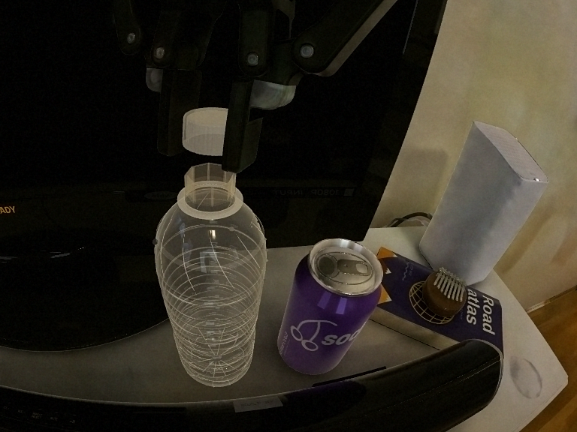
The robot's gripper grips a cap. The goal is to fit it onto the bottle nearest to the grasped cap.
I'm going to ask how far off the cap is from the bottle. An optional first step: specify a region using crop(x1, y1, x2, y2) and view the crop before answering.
crop(150, 90, 270, 210)
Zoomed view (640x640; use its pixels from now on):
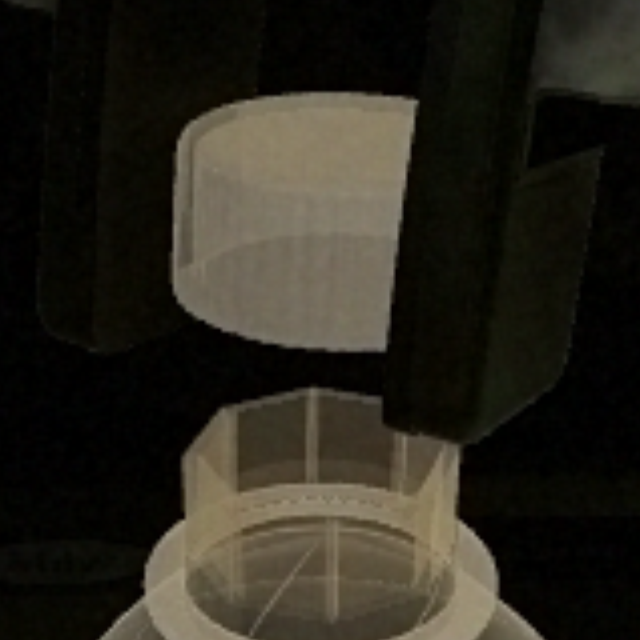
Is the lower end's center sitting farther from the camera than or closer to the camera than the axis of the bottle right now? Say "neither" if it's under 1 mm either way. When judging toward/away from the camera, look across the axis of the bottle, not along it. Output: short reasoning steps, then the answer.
Lower end at (342, 283), bottle at (321, 450)
Gap along the axis ≈ 12.8 mm
Pushed straight on, it lands at (337, 414)
Its miss has a component of 35.9 px farther from the camera
Scale that way ≈ 5.48 px/mm
Offset = 35.9 / 5.48 = 6.6 mm
=> farther
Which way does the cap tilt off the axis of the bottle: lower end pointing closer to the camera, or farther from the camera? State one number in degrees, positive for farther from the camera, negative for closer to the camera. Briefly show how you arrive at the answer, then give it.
Lower end at (342, 283)
10 mm back along its center line: (349, 173)
If it were straight, that would be at (348, 174)
The difference has a component of 1.3 px farther from the camera
At about 3.95 px/mm, that's 1.3 / 3.95 = 0.3 mm
Its rear end leans asin(0.3 / 10) = 2° that way, so its lower end points closer to the camera
=> -2
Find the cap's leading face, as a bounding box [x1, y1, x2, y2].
[172, 227, 512, 352]
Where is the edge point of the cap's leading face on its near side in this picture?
(340, 352)
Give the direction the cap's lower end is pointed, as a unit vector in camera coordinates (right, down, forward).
[-0.16, 0.81, 0.56]
